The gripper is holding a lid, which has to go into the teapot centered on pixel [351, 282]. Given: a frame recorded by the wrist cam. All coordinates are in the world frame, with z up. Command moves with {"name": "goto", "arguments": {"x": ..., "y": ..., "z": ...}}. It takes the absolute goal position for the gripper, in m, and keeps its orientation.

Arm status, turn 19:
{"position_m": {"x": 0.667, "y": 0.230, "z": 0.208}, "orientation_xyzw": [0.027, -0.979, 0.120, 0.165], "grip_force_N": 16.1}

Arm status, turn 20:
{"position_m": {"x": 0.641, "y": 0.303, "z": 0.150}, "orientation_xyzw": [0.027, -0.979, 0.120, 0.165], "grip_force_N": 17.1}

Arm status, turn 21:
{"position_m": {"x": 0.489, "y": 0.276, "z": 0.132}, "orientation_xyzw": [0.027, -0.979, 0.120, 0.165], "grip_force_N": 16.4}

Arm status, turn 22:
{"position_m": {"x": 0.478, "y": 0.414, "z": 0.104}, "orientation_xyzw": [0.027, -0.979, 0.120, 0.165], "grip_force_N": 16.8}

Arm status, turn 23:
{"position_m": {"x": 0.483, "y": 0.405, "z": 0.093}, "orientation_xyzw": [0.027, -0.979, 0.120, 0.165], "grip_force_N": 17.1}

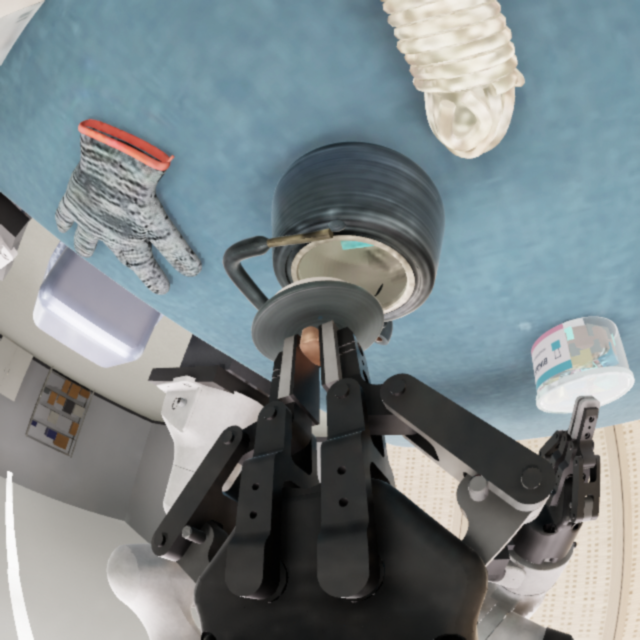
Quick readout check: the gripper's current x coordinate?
0.483
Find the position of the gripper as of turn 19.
{"x": 0.667, "y": 0.230, "z": 0.208}
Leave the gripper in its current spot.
{"name": "goto", "arguments": {"x": 0.483, "y": 0.405, "z": 0.093}}
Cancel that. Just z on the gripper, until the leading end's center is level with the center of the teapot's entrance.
{"name": "goto", "arguments": {"x": 0.483, "y": 0.405, "z": 0.079}}
